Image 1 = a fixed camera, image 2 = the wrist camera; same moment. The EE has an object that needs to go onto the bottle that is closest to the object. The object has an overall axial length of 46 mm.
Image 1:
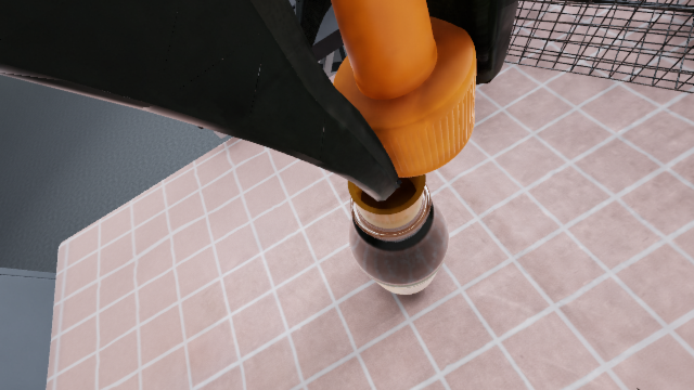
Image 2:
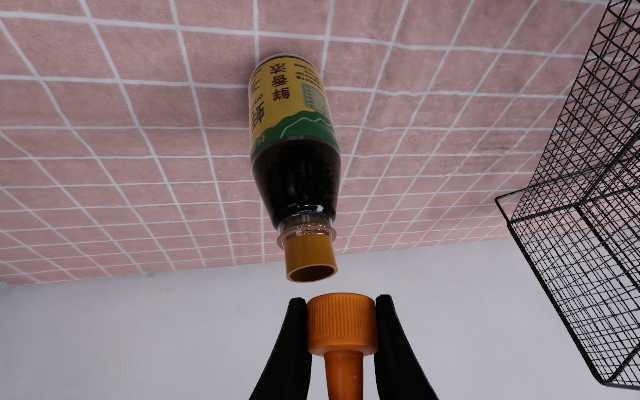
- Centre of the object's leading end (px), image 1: (410, 126)
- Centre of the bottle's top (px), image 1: (385, 178)
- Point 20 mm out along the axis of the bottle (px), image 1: (377, 141)
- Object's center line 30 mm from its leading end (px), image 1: (378, 20)
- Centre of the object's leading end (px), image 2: (340, 304)
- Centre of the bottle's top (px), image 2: (312, 273)
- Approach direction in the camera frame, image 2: [-0.15, -0.83, 0.54]
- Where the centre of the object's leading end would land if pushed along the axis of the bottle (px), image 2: (334, 270)
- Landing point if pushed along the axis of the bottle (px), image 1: (410, 157)
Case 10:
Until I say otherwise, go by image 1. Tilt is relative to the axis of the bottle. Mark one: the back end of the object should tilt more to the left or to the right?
right
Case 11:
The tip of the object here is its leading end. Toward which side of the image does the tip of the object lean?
Right
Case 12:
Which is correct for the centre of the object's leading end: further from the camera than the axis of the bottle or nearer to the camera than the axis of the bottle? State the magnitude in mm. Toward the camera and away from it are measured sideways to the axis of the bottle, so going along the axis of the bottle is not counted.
Further, 6.5 mm
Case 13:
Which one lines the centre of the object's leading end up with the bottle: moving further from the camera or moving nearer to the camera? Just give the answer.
Nearer
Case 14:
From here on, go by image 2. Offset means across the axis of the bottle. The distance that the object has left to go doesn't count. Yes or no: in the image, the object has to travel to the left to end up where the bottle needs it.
Yes
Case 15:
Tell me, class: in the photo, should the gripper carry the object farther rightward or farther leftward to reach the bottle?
It should carry it farther leftward.
